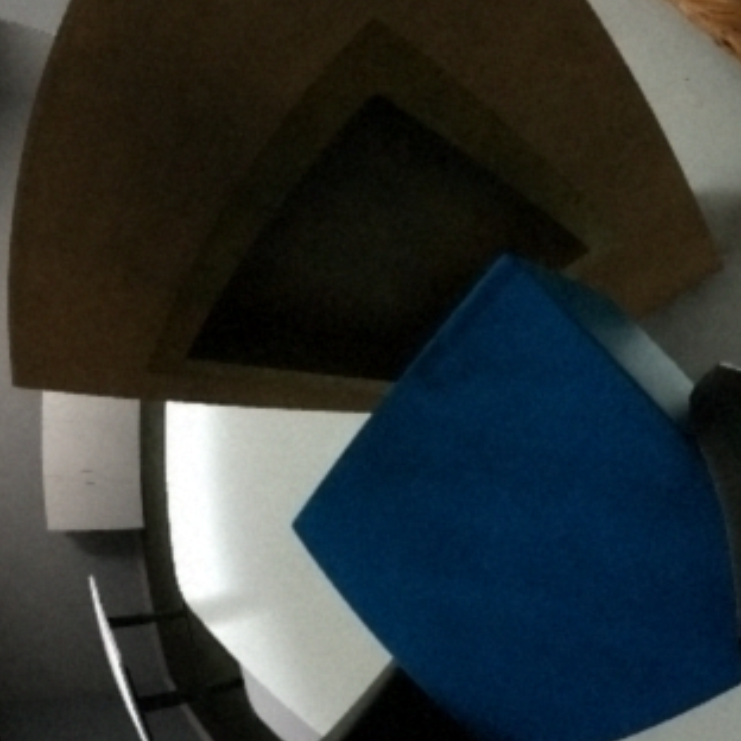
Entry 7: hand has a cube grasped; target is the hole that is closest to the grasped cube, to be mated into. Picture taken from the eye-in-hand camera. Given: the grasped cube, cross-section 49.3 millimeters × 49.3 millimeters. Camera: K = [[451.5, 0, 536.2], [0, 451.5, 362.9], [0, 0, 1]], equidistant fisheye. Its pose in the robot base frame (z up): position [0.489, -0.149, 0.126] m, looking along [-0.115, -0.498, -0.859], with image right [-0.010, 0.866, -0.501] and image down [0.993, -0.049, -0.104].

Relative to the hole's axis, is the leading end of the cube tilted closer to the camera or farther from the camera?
closer
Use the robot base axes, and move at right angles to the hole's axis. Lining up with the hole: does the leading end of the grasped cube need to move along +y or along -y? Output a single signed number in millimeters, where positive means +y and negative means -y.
-1.4
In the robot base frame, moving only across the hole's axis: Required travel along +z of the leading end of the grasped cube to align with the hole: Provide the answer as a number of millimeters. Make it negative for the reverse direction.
8.4
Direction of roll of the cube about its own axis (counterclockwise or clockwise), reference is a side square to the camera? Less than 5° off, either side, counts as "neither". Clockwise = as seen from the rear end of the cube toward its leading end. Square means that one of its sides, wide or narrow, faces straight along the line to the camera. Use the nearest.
counterclockwise
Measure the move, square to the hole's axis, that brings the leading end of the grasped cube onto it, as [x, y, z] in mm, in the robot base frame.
[0.7, -1.4, 8.4]
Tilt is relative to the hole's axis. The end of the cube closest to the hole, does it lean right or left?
It leans left.
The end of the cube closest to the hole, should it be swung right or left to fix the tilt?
It should be swung right.
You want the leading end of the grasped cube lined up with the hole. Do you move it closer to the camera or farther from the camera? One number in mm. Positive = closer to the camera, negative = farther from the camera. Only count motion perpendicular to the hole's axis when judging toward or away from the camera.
5.7
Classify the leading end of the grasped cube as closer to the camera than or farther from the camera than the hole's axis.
farther
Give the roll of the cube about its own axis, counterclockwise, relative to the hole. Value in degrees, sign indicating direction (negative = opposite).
-3
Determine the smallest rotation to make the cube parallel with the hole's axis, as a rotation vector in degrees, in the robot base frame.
[6, -12, -14]
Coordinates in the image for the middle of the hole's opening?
(392, 294)
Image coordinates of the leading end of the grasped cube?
(467, 393)
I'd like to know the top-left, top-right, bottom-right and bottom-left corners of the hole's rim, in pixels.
(375, 91), (591, 249), (406, 383), (185, 357)
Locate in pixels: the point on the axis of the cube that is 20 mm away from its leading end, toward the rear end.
(551, 489)
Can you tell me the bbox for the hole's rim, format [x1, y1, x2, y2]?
[185, 91, 591, 383]
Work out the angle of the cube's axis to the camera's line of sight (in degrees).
76
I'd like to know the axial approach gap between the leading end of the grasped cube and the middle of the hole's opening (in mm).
18.4
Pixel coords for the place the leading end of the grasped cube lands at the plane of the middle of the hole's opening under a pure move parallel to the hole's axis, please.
(433, 300)
